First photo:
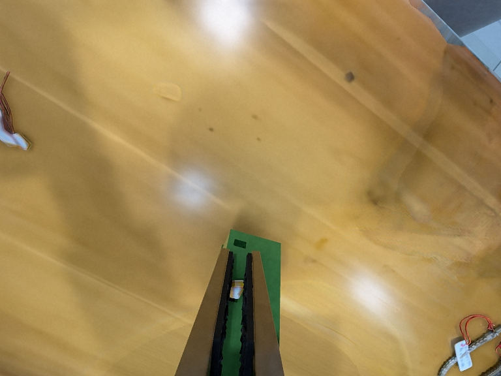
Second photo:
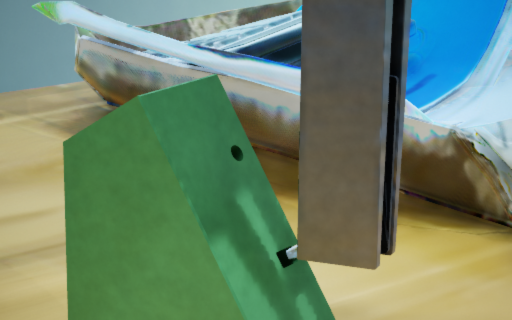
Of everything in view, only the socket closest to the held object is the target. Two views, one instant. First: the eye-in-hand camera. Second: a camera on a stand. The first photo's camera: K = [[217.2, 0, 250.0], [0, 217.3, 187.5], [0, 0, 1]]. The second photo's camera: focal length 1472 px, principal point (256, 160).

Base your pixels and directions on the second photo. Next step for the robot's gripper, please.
Tilt the held object's rear end 6° toward the top of the picture and 7° to the near side, pivoting on its leading end. Twist it 3° clockwise, as seen from its rear end. Shift the held object 1 mm toward the bottom of the picture and 2 mm to the far side. Then guide it straight in.
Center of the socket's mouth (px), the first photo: (230, 296)
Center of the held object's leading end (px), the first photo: (234, 296)
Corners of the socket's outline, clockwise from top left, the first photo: (224, 289), (238, 293), (237, 302), (222, 299)
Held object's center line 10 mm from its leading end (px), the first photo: (237, 287)
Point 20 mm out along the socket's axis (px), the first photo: (240, 282)
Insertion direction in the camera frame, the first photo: [-0.29, 0.68, 0.68]
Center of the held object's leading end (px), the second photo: (289, 253)
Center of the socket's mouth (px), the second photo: (287, 256)
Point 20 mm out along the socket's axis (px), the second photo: (337, 232)
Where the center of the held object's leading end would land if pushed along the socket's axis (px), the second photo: (283, 256)
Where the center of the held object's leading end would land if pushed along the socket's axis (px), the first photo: (233, 298)
